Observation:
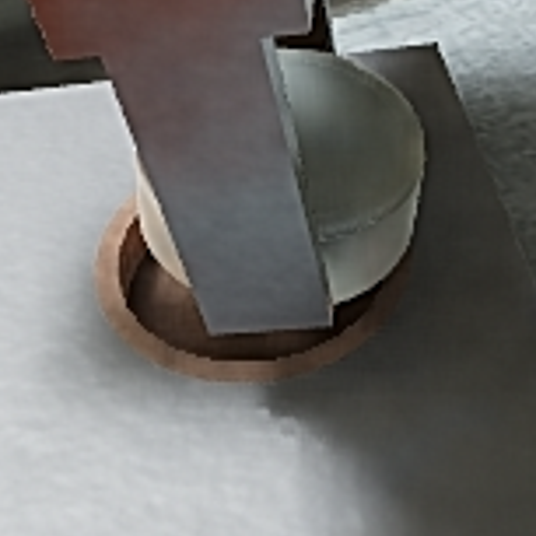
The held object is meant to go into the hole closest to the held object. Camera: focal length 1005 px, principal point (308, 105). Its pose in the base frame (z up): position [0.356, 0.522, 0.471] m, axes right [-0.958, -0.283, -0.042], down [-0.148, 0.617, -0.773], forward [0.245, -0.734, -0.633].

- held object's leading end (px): (276, 208)
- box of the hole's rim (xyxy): [117, 158, 388, 361]
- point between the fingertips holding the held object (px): (281, 180)
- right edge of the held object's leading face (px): (410, 204)
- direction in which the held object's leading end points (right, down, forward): [-0.06, 0.77, 0.63]
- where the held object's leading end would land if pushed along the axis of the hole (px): (280, 249)
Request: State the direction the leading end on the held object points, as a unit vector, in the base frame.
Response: [0.10, 0.03, -0.99]
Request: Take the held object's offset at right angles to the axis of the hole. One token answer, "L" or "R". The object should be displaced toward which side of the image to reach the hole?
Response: L
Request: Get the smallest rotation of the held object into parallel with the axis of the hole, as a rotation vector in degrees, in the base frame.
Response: [-2, 6, 0]
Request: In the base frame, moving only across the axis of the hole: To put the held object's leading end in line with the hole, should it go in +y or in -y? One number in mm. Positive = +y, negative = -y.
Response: 1
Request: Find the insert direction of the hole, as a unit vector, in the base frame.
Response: [0.00, 0.00, -1.00]
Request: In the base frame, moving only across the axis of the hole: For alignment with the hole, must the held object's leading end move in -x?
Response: no
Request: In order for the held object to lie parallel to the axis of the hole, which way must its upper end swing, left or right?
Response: left
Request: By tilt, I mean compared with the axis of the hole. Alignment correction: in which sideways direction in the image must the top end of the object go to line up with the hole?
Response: Left
